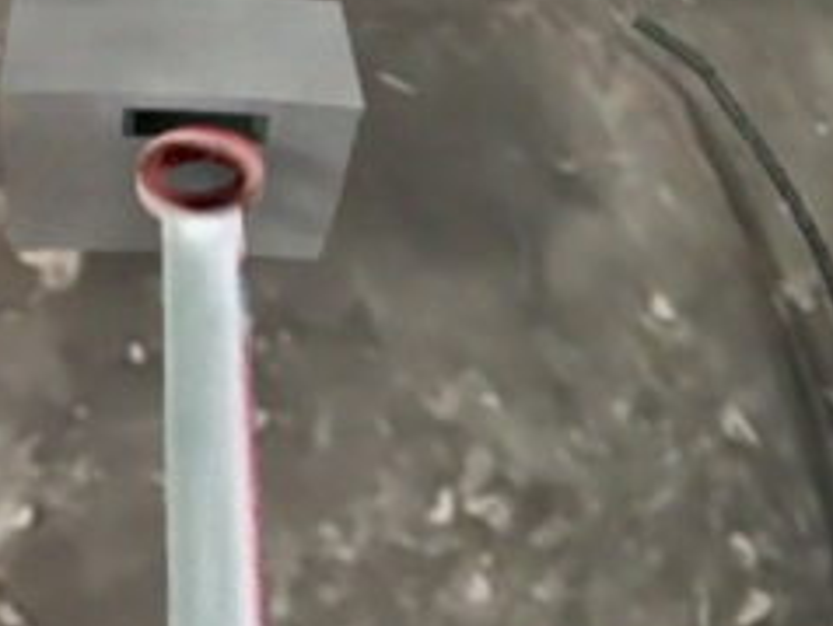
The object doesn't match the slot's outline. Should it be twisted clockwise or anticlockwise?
clockwise
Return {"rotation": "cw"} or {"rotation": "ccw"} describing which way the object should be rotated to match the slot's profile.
{"rotation": "cw"}
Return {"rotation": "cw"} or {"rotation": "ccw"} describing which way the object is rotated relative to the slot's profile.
{"rotation": "ccw"}
